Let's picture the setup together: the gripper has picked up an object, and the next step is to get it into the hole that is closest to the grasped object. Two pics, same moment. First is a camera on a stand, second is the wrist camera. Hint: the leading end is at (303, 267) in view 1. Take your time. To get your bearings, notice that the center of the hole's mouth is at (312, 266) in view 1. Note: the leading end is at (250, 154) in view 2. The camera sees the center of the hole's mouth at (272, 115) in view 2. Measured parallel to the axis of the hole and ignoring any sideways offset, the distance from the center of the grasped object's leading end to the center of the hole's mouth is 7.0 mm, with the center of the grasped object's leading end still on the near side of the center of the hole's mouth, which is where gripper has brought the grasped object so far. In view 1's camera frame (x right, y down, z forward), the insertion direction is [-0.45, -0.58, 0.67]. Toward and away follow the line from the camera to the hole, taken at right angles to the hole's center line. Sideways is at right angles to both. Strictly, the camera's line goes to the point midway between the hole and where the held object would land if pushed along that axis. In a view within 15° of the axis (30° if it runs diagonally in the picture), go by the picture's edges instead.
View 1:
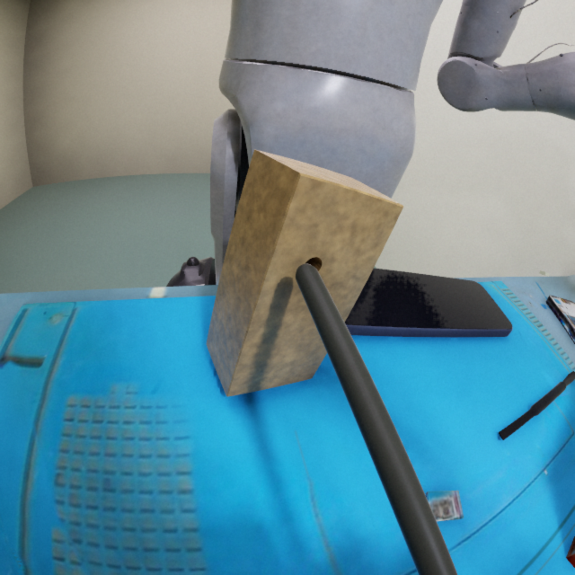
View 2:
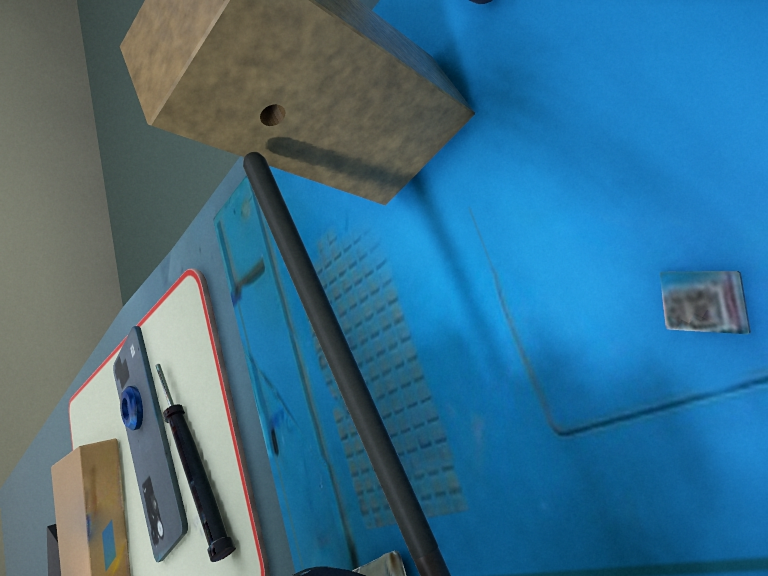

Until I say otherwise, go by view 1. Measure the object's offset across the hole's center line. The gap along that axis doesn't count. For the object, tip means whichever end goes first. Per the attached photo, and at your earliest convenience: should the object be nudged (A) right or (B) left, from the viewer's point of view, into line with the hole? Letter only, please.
A

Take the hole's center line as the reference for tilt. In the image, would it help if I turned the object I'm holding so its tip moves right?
No

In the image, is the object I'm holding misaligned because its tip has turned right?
Yes

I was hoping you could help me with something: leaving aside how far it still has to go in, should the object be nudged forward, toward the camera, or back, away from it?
back

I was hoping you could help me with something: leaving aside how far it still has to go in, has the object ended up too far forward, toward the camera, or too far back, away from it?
forward
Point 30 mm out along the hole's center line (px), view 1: (371, 330)
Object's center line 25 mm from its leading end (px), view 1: (338, 341)
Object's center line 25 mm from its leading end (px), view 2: (285, 233)
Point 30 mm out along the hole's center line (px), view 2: (313, 194)
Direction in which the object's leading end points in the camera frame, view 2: [-0.42, -0.88, 0.24]
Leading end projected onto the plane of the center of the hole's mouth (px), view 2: (242, 136)
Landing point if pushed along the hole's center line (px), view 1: (291, 255)

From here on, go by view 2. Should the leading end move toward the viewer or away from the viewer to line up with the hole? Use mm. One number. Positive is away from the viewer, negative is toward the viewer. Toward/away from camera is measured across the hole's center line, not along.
-2
